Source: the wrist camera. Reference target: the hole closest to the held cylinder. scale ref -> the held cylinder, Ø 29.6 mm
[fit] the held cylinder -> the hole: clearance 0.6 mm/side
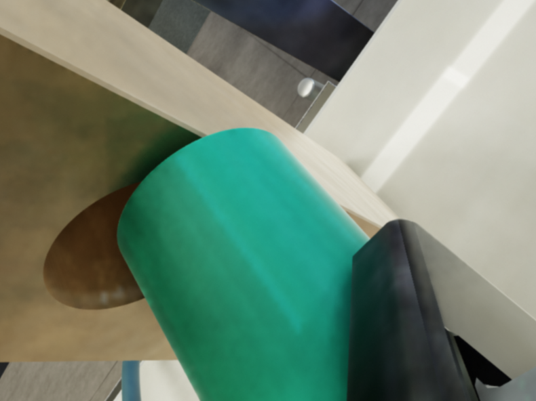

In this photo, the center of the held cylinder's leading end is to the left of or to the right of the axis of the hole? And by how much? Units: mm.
right, 12.8 mm

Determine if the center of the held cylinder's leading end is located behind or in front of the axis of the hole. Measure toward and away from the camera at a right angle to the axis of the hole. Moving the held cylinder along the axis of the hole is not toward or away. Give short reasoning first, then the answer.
Leading end at (205, 201), hole at (138, 248)
Gap along the axis ≈ 2.9 mm
Pushed straight in, it lands at (196, 189)
Its miss has a component of 21.1 px toward the viewer
Scale that way ≈ 3.64 px/mm
Offset = 21.1 / 3.64 = 5.8 mm
=> in front

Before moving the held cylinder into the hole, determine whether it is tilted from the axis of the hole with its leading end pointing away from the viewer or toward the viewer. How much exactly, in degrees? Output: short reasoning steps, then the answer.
Leading end at (205, 201)
30 mm back along its center line: (325, 371)
If it were straight, that would be at (320, 371)
The difference has a component of 3.6 px away from the viewer
At about 2.27 px/mm, that's 3.6 / 2.27 = 1.6 mm
Its rear end leans asin(1.6 / 30) = 3° that way, so its leading end points toward the viewer
=> toward, 3 deg
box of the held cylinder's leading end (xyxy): [114, 124, 285, 265]
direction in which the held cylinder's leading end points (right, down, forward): [-0.49, -0.67, 0.55]
